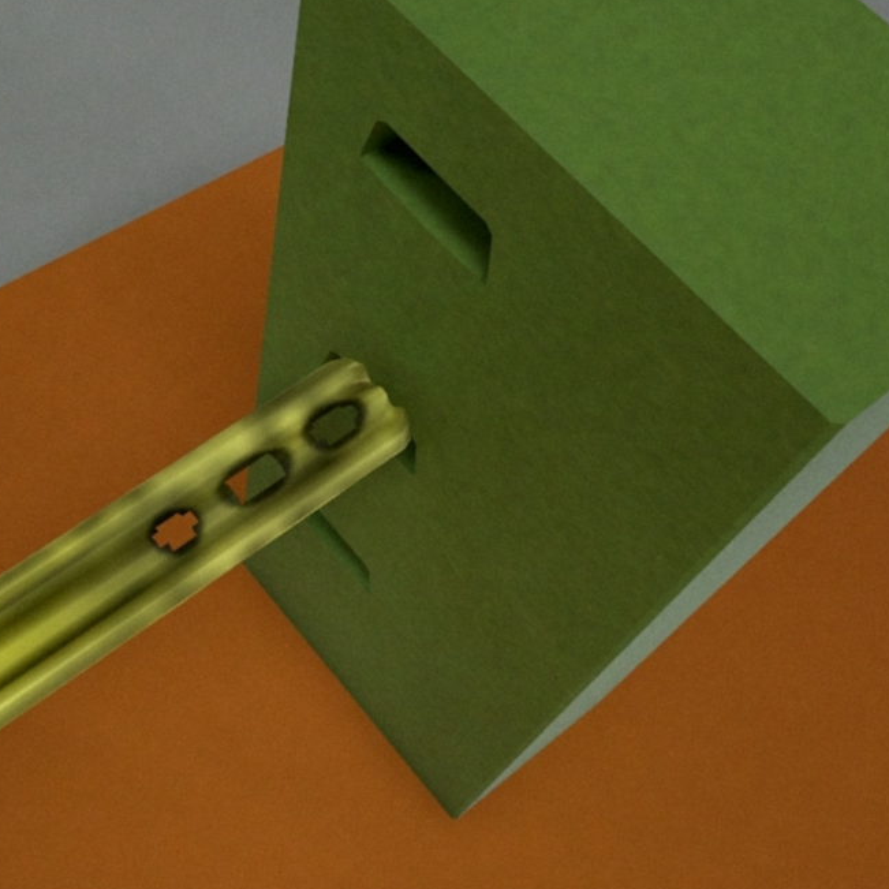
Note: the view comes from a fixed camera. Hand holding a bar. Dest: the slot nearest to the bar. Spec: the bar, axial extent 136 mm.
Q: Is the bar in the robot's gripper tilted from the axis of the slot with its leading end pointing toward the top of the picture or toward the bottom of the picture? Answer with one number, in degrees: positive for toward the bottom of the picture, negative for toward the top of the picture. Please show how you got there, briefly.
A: Leading end at x=382, y=390
30 mm back along its center line: x=163, y=537
If it were straight, that would be at x=162, y=531
The difference has a component of 5.3 px toward the bottom of the picture
At about 9.66 px/mm, that's 5.3 / 9.66 = 0.5 mm
Its rear end leans asin(0.5 / 30) = 1° that way, so its leading end points toward the top of the picture
Answer: -1
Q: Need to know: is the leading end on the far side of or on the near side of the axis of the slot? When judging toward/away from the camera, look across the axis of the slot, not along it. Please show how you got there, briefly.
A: Leading end at x=382, y=390, slot at x=369, y=409
Gap along the axis ≈ 2.6 mm
Pushed straight in, it lands at x=400, y=379
Its miss has a component of 41.9 px to the near side
Scale that way ≈ 3.89 px/mm
Offset = 41.9 / 3.89 = 10.8 mm
Answer: near side
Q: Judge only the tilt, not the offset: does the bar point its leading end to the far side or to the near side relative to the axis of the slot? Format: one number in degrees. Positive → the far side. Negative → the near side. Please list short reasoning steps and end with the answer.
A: If it were straight, the bar would be seen about 63° from end-on
It's seen about 65° from end-on
Its rear end leans 65 - 63 = 2° to the far side, so its leading end points to the near side
Answer: -2
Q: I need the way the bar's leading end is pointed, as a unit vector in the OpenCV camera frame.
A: [0.78, -0.55, 0.30]
